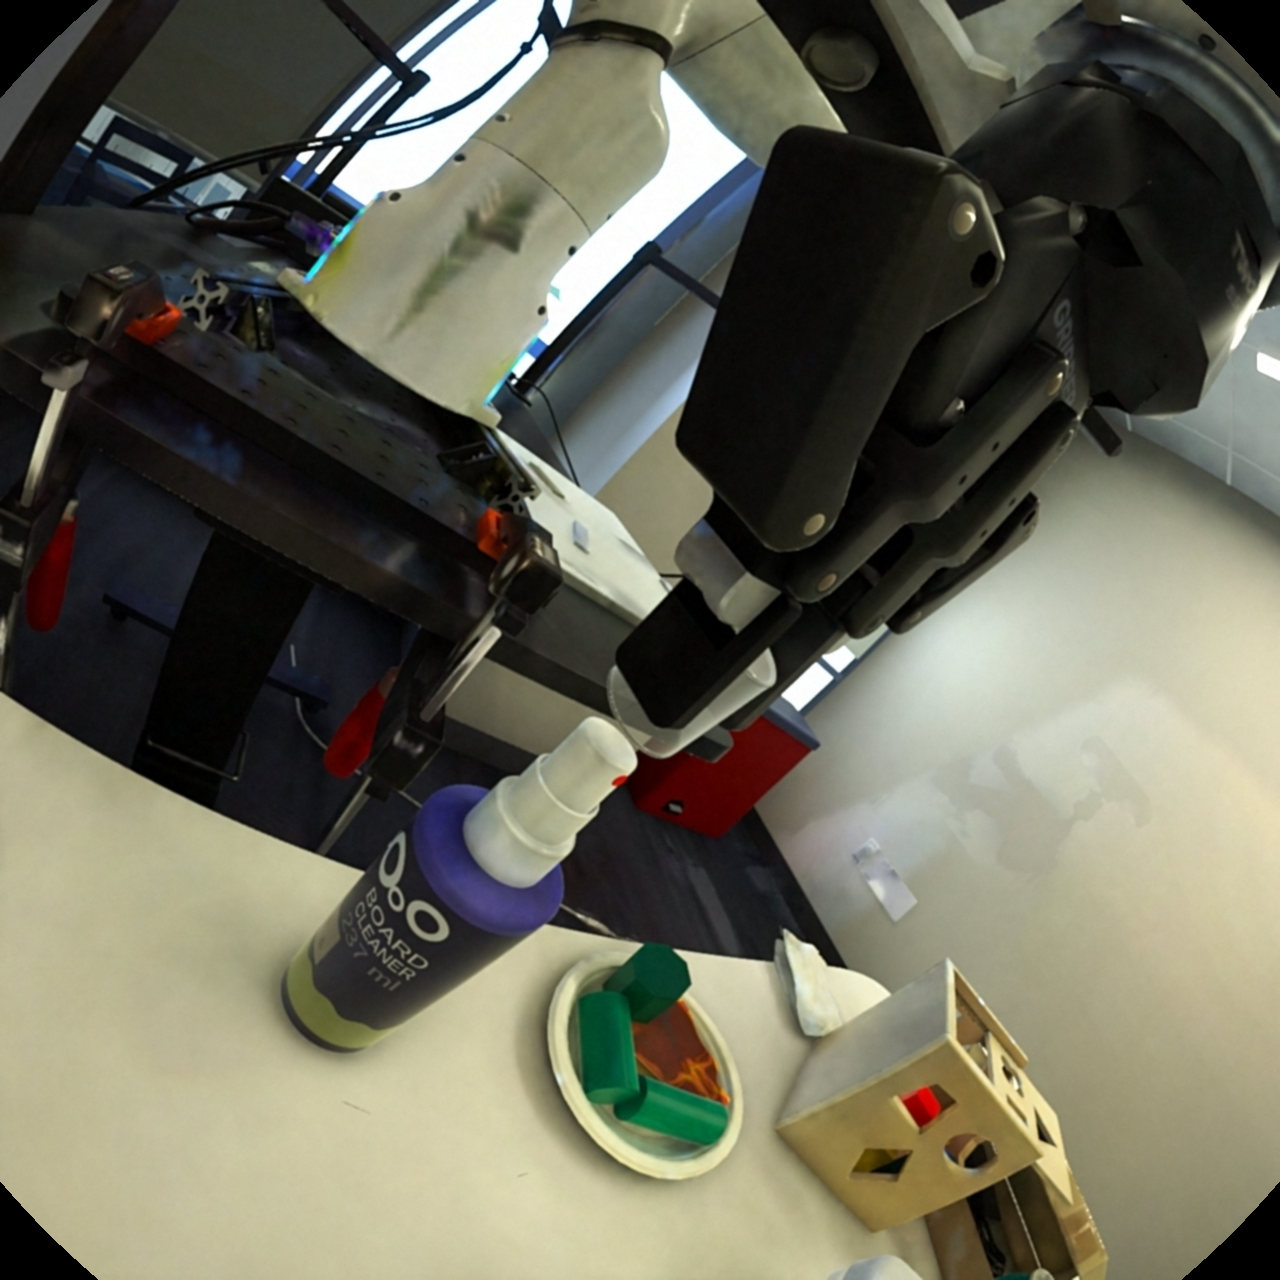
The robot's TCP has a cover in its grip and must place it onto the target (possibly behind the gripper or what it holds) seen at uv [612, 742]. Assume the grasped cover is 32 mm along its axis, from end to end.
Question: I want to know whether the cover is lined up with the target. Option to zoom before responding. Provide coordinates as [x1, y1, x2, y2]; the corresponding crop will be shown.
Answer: [530, 630, 690, 790]
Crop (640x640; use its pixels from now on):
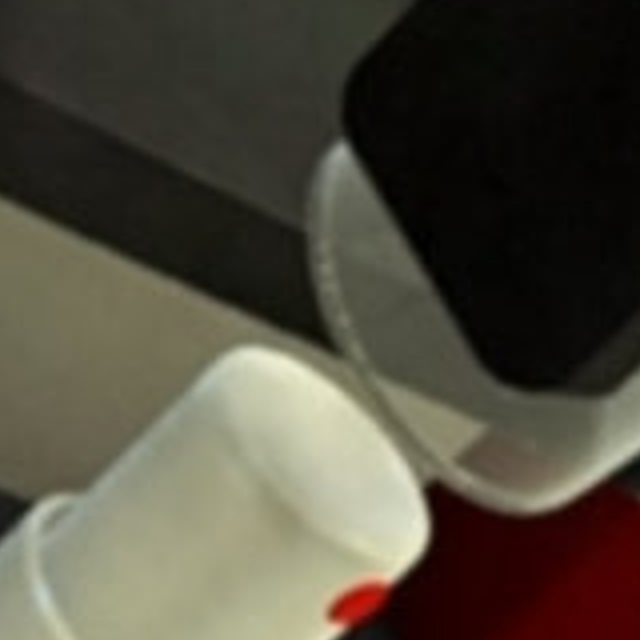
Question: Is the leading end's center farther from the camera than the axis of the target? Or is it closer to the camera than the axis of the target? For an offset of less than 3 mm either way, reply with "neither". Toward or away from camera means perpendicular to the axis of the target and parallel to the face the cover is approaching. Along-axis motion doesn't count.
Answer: neither
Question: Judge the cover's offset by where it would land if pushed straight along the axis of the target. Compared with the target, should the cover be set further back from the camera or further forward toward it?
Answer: Further back
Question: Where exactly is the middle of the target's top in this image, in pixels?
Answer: x=330, y=448
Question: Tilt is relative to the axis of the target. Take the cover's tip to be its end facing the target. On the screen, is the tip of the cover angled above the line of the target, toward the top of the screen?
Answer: Yes
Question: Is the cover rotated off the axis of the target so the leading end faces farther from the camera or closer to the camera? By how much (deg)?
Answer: 14° farther
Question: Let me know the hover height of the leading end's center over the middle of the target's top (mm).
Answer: 13.1
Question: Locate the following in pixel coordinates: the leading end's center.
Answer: x=460, y=315
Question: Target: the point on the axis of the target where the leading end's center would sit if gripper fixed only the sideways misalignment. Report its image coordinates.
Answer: x=471, y=311
